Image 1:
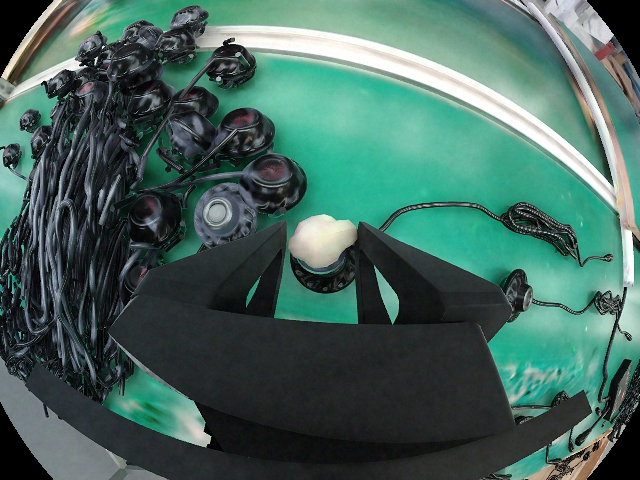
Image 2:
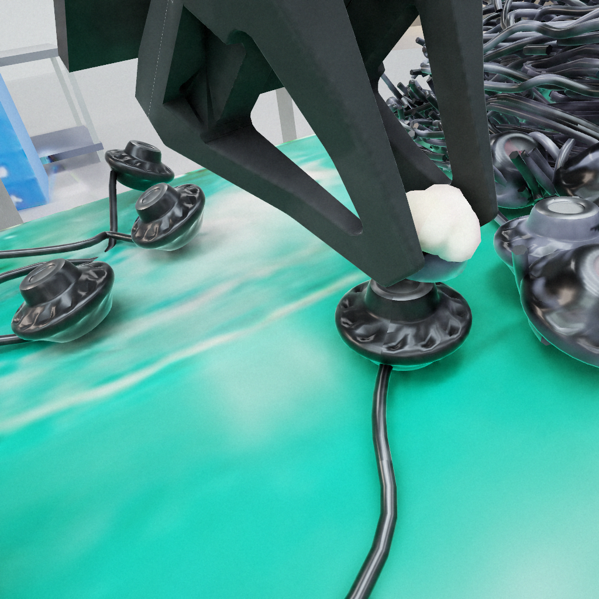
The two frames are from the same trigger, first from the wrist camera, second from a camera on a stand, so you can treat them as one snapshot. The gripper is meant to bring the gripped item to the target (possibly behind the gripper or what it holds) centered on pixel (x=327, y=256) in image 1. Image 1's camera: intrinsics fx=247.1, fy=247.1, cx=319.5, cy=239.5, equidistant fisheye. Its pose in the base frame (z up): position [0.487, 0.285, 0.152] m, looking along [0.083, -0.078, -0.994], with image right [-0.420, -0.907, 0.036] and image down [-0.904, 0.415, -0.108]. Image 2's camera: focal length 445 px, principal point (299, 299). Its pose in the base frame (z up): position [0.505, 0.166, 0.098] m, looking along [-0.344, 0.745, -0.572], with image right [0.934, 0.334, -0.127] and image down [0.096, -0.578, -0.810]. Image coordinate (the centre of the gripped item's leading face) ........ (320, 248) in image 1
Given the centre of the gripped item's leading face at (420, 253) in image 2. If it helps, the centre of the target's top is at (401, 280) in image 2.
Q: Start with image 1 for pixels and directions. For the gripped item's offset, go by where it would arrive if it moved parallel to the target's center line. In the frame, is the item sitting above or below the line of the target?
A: Above

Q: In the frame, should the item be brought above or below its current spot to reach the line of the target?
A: Below

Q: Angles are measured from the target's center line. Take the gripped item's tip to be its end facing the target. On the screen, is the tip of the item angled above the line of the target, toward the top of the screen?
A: No

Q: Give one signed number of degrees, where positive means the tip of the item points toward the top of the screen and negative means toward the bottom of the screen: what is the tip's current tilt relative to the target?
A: -11

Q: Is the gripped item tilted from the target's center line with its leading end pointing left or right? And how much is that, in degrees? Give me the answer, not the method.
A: 0°

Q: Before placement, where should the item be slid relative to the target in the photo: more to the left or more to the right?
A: It should be slid more to the right.

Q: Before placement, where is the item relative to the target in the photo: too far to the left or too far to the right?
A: It's too far to the left.
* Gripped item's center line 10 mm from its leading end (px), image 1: (321, 243)
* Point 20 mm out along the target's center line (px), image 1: (330, 255)
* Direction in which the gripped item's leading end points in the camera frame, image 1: [-0.03, 0.29, 0.96]
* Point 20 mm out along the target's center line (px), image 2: (401, 217)
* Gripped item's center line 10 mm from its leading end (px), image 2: (428, 223)
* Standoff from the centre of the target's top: 8 mm
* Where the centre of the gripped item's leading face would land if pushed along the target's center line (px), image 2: (420, 278)
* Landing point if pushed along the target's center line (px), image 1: (319, 249)
